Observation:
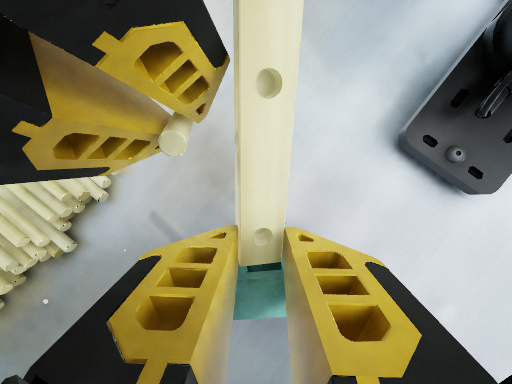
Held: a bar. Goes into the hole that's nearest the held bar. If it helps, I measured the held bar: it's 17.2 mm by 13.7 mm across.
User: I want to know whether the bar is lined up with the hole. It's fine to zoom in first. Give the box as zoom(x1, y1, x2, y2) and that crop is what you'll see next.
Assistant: zoom(130, 110, 380, 360)
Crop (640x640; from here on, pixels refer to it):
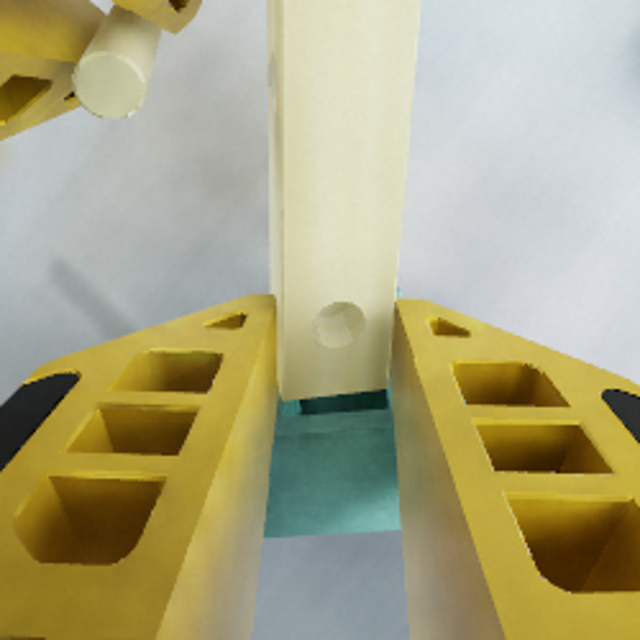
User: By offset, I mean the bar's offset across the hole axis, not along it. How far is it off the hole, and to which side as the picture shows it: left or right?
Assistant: 1 mm to the left
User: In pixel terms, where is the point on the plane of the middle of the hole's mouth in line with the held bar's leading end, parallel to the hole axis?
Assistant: (335, 417)
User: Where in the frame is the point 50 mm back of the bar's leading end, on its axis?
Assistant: (337, 67)
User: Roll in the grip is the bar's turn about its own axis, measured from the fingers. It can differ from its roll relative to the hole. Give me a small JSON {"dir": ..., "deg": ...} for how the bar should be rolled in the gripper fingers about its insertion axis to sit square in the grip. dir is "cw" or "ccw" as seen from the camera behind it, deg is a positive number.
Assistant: {"dir": "cw", "deg": 13}
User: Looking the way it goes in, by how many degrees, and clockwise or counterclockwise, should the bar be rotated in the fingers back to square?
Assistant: It should be rotated 13° clockwise back to square.
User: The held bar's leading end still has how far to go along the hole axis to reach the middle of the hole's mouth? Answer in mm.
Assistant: 11 mm
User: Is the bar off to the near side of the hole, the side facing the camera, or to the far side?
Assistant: near
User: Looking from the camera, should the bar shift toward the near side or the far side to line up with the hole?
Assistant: Far side
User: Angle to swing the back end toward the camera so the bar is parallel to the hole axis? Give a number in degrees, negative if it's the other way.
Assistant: 1
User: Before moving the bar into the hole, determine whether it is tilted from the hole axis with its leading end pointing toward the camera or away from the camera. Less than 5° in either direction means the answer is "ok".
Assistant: ok
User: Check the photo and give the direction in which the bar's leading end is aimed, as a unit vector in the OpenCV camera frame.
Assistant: [-0.02, 0.91, 0.41]
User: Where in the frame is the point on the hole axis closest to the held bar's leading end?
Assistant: (328, 335)
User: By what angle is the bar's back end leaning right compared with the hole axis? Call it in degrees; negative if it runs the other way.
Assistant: 9
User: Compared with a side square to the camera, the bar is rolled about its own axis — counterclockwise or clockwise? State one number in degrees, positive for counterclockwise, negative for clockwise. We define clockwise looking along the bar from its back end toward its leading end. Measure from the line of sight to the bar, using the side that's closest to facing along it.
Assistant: 13
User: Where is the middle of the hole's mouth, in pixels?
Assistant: (335, 382)
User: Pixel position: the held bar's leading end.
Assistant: (327, 368)
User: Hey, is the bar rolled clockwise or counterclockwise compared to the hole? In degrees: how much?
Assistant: counterclockwise, 13°
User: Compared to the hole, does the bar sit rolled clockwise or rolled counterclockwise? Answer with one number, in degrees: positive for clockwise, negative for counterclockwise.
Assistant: -13
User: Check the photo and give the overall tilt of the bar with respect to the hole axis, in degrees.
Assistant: 9°
